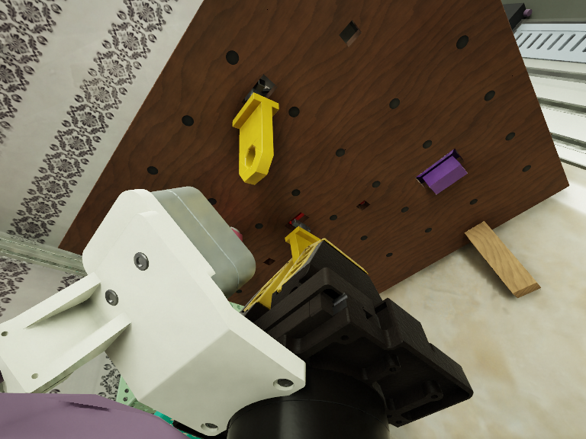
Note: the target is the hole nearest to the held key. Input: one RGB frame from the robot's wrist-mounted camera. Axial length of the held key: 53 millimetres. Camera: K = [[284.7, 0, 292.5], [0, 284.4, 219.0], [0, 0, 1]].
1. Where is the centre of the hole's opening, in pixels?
[296, 221]
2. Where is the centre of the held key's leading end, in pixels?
[300, 224]
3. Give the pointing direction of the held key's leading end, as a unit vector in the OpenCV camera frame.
[-0.12, -0.67, 0.74]
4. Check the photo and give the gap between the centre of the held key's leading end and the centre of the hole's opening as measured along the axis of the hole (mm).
4.0 mm
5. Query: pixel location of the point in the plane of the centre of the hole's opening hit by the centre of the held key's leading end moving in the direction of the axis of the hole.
[299, 220]
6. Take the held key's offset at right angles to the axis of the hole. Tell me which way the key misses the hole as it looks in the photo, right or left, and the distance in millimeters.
Right, 2.6 millimeters
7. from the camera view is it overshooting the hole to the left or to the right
to the right
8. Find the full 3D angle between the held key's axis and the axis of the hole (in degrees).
3 degrees
